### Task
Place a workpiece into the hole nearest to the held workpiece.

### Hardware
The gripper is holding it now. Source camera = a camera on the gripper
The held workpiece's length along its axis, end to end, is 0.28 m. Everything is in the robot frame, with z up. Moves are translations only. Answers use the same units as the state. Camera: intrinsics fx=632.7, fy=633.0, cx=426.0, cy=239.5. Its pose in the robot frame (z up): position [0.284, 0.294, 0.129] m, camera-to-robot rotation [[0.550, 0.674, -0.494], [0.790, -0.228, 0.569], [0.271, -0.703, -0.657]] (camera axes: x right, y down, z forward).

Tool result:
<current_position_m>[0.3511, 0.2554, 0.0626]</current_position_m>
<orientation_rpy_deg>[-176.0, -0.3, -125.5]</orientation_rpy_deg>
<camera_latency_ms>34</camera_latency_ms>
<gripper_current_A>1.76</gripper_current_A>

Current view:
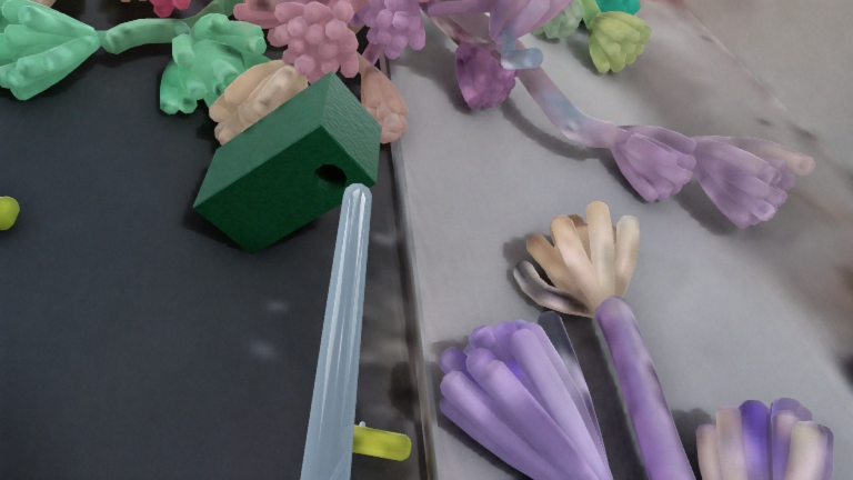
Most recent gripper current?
1.76 A
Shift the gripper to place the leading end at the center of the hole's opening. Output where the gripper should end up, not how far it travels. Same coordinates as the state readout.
[0.3456, 0.2504, 0.0634]
